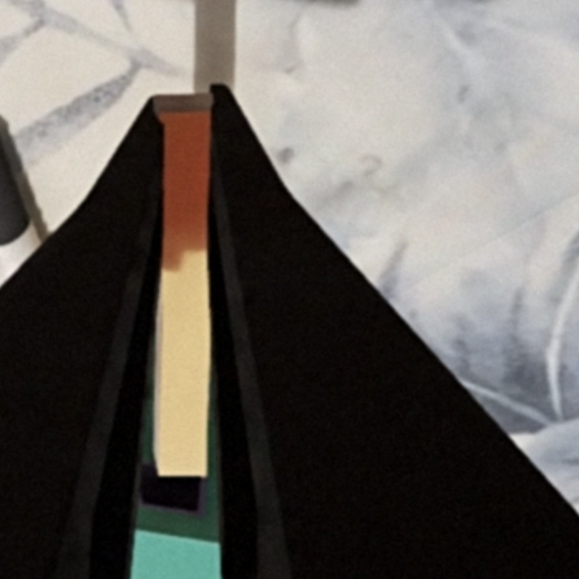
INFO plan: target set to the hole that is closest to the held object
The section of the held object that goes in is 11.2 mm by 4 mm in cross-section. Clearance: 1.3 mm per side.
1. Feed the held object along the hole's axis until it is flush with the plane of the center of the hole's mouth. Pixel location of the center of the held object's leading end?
(179, 502)
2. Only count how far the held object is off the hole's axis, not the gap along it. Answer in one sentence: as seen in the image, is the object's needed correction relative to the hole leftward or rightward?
Its needed correction is leftward.
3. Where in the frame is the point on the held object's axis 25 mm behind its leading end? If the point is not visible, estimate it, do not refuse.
(180, 387)
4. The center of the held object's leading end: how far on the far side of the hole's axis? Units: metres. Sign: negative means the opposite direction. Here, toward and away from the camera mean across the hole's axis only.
-0.0027
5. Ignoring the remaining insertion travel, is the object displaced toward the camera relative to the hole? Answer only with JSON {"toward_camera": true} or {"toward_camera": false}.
{"toward_camera": true}
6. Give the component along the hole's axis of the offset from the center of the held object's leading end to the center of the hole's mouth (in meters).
0.0115
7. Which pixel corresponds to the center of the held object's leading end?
(179, 464)
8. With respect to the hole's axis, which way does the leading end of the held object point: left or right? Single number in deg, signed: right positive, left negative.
0
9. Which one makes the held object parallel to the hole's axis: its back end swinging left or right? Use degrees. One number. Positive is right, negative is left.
0
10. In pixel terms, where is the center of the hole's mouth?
(168, 487)
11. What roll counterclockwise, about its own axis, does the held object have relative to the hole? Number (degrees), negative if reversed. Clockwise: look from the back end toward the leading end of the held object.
6
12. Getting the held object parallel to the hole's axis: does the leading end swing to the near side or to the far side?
Near side
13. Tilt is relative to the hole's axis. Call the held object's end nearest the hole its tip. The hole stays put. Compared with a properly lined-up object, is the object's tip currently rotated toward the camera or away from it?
The tip is rotated 5° away from the camera.
